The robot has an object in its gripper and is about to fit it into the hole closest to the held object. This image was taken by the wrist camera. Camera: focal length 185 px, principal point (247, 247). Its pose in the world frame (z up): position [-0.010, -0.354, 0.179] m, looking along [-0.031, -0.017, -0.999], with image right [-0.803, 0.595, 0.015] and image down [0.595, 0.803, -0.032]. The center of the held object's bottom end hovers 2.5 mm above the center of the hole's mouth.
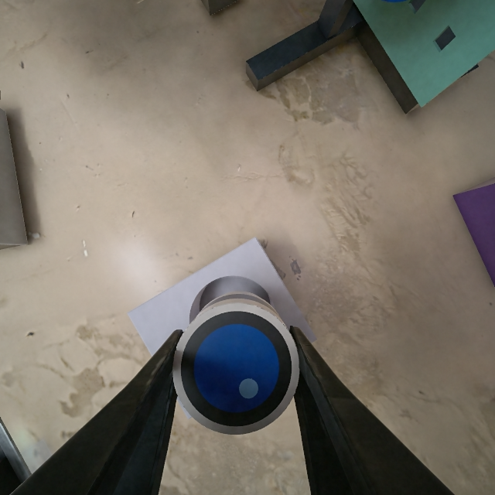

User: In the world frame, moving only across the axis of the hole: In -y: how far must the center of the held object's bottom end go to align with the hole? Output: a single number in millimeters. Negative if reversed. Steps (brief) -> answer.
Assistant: Move right ≈ -4.9 mm, along [-0.72, 0.69, 0.00]
Move away from the camera ≈ -4.1 mm, along [0.69, 0.72, 0.00]
y: -4.9 × 0.69 + -4.1 × 0.72 = -6.3 mm
=> 6.3

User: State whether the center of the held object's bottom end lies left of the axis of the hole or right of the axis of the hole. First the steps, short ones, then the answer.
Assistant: Leading end at (239, 327), hole at (232, 319)
Gap along the axis ≈ 2.5 mm
Pushed straight in, it lands at (239, 326)
Its miss has a component of 7.1 px right
Scale that way ≈ 1.46 px/mm
Offset = 7.1 / 1.46 = 4.9 mm
=> right

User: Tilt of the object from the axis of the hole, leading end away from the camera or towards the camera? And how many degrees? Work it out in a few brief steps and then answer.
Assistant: Leading end at (239, 327)
30 mm back along its center line: (237, 349)
If it were straight, that would be at (237, 351)
The difference has a component of 2.1 px towards the camera
At about 1.99 px/mm, that's 2.1 / 1.99 = 1.1 mm
Its rear end leans asin(1.1 / 30) = 2° that way, so its leading end points away from the camera
=> away, 2 deg

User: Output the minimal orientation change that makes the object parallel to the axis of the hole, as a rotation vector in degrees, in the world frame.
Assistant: [-1, 1, 0]

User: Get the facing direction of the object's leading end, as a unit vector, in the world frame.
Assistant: [0.03, 0.02, -1.00]

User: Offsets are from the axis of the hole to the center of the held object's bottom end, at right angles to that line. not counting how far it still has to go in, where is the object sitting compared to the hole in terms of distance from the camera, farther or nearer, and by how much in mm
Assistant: farther, 4.1 mm

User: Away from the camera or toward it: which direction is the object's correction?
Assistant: Toward the camera.

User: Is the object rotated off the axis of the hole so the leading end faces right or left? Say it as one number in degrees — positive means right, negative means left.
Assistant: 0

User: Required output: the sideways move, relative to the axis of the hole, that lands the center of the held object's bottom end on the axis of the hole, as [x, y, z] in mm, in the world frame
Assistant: [0.7, -6.4, 0.0]

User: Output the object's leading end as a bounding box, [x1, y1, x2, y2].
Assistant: [202, 291, 275, 365]

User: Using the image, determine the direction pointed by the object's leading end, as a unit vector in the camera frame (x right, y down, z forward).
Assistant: [-0.02, 0.07, 1.00]

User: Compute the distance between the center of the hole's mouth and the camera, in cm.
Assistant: 13.7 cm
